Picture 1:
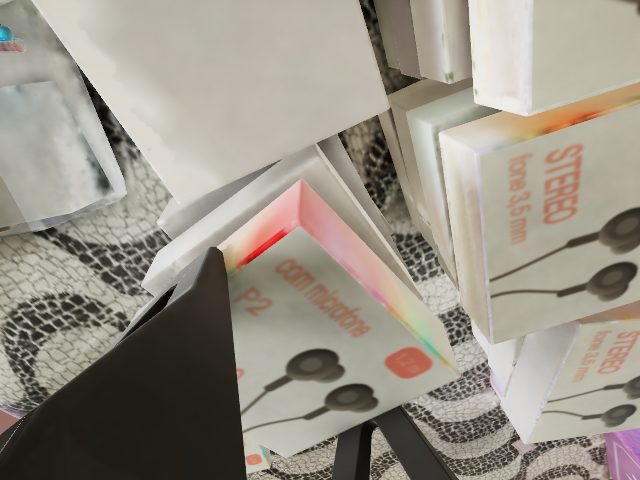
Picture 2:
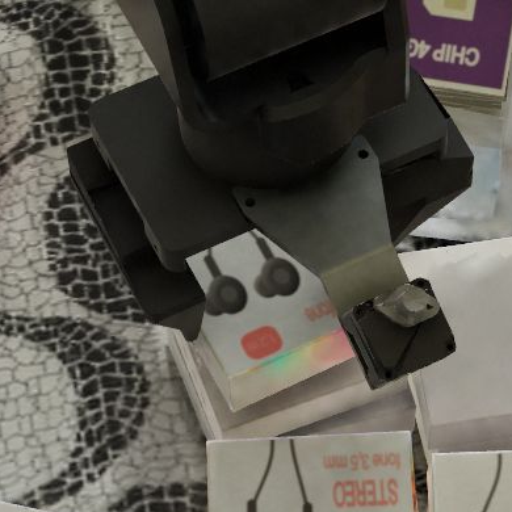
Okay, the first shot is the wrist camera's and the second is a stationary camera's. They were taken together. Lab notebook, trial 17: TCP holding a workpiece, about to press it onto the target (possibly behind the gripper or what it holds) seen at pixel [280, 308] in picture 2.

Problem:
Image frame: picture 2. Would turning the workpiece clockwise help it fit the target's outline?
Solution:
Yes.
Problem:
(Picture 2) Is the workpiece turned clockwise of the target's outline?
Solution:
No.
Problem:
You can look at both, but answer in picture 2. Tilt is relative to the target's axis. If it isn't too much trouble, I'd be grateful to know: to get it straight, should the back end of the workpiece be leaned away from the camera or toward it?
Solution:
Toward
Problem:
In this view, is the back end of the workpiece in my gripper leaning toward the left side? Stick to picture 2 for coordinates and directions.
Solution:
Yes
